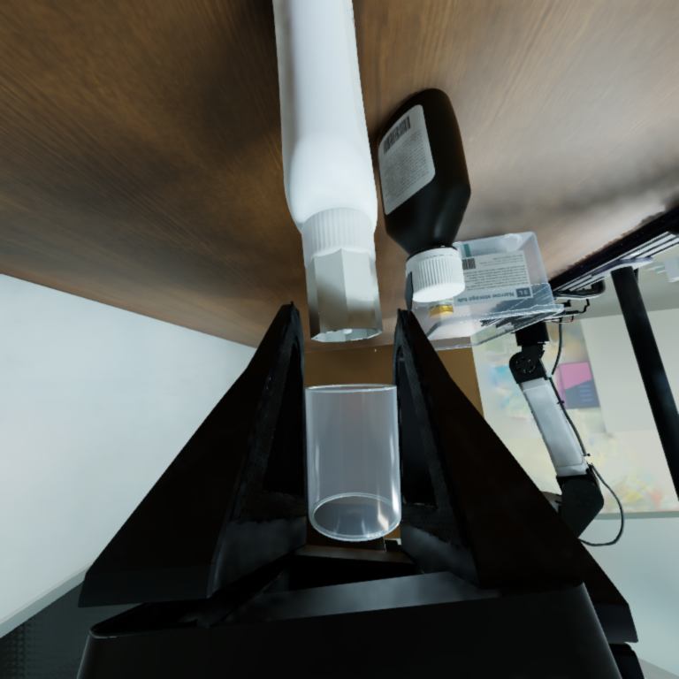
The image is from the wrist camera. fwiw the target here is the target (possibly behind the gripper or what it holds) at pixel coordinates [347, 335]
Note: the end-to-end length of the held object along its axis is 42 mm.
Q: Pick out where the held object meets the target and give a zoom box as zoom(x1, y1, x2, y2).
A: zoom(250, 310, 530, 590)
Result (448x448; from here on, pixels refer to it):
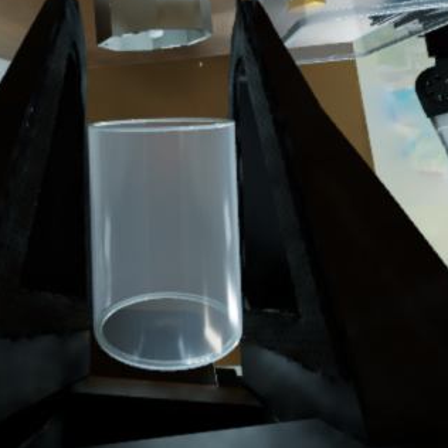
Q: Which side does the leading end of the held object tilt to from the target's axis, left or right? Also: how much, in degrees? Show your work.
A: Leading end at (160, 121)
30 mm back along its center line: (165, 268)
If it were straight, that would be at (175, 270)
The difference has a component of 9.3 px left
At about 4.88 px/mm, that's 9.3 / 4.88 = 1.9 mm
Its back end leans asin(1.9 / 30) = 4° that way, so its leading end points right
So: right, 4°
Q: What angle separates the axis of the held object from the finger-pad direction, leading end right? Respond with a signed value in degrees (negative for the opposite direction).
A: -1
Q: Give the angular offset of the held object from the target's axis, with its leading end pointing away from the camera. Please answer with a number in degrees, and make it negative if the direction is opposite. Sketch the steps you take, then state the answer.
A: Leading end at (160, 121)
30 mm back along its center line: (165, 268)
If it were straight, that would be at (175, 270)
The difference has a component of 2.4 px away from the camera
At about 1.58 px/mm, that's 2.4 / 1.58 = 1.5 mm
Its back end leans asin(1.5 / 30) = 3° that way, so its leading end points toward the camera
So: -3
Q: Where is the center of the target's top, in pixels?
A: (155, 40)
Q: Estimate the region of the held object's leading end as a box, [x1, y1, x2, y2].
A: [88, 117, 234, 127]
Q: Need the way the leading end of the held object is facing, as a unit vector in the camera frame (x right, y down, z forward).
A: [-0.03, -0.99, 0.11]
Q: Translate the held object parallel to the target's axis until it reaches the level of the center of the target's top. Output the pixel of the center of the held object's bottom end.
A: (152, 40)
